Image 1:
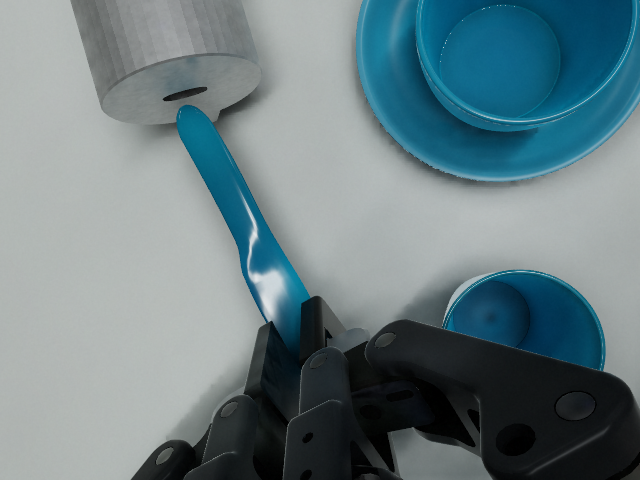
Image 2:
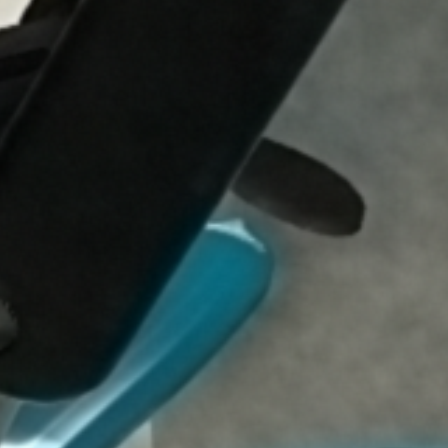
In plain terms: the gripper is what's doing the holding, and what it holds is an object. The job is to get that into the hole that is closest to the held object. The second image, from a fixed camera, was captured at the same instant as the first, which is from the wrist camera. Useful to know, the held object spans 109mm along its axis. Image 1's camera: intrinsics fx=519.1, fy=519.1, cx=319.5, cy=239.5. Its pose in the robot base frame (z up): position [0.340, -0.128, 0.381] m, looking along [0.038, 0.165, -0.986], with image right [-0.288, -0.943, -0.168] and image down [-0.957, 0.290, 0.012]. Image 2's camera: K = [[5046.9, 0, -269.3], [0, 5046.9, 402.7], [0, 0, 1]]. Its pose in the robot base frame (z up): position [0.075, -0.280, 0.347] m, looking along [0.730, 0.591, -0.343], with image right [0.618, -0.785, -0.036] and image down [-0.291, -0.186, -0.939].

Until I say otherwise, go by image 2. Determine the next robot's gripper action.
Tilt the object's tail end 9° up in the image and 8° away from the camera, pivoting on its leading end. Shift the object 1.6 mm up in the image and 4.6 mm towards the camera. Then guide it straight in.
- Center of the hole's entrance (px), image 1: (185, 94)
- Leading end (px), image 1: (183, 106)
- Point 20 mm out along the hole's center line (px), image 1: (202, 152)
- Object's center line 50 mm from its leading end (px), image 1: (254, 239)
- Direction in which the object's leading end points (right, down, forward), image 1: [-0.47, -0.88, 0.01]
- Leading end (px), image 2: (239, 230)
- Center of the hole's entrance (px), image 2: (287, 184)
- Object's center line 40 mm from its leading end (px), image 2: (38, 419)
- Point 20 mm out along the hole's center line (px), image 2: (148, 251)
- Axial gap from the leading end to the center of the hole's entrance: 2.3 mm
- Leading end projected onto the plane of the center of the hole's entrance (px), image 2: (254, 223)
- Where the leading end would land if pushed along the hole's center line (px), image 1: (181, 100)
